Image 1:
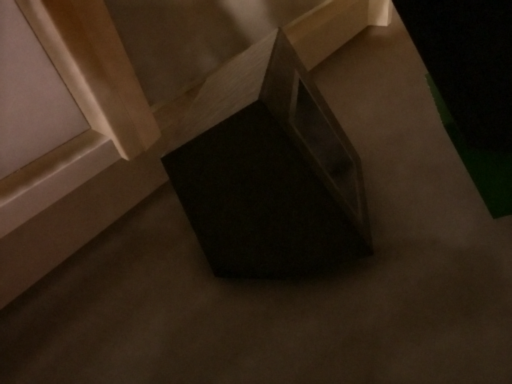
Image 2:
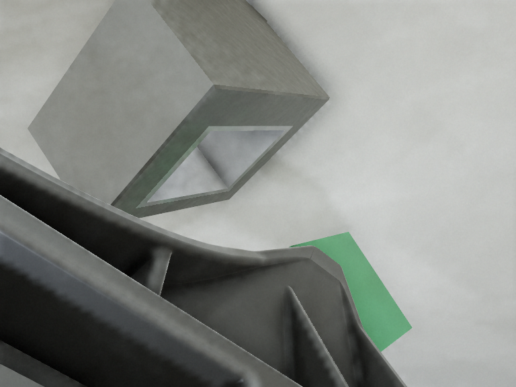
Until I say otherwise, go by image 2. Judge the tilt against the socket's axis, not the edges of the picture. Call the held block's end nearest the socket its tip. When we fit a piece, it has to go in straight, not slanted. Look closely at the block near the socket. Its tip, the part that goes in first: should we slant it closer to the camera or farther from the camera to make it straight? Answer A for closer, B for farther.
A
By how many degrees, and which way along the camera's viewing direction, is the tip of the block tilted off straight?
2° away from the camera
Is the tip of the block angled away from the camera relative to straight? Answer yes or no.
yes
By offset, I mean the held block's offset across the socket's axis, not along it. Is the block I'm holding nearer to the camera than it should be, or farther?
It's farther than it should be.
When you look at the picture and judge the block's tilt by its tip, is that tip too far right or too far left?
The tip is too far right.
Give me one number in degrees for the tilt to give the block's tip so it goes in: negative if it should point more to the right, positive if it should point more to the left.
+5°
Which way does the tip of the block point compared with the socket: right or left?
Right
